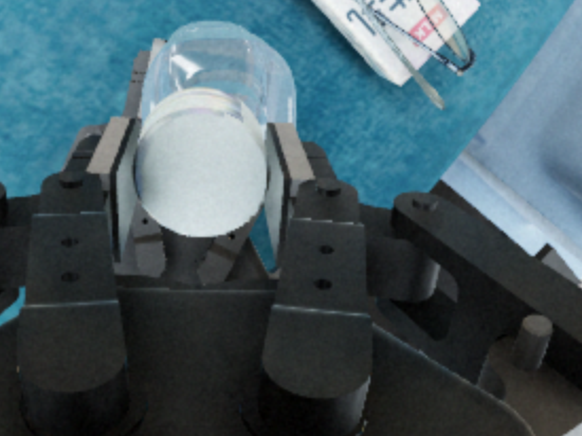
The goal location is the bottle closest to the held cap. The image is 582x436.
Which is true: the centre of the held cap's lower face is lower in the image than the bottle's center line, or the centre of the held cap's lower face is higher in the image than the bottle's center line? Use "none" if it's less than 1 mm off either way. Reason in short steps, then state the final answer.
Leading end at [201, 148], bottle at [222, 140]
Gap along the axis ≈ 2.3 mm
Pushed straight on, it lands at [201, 146]
Its miss has a component of 5.8 px toward the bottom of the picture
Scale that way ≈ 3.56 px/mm
Offset = 5.8 / 3.56 = 1.6 mm
So: Lower
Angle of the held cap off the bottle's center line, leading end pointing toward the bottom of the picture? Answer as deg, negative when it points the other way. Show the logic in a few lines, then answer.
Leading end at [201, 148]
10 mm back along its center line: [201, 164]
If it were straight, that would be at [201, 159]
The difference has a component of 5.0 px toward the bottom of the picture
At about 3.79 px/mm, that's 5.0 / 3.79 = 1.3 mm
Its tail end leans asin(1.3 / 10) = 7° that way, so its leading end points toward the top of the picture
So: -7
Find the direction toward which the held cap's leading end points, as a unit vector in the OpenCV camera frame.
[-0.06, -0.30, 0.95]
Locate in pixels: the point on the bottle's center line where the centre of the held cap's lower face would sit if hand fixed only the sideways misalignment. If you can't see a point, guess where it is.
[222, 142]
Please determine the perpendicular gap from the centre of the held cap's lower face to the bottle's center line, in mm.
5.8 mm
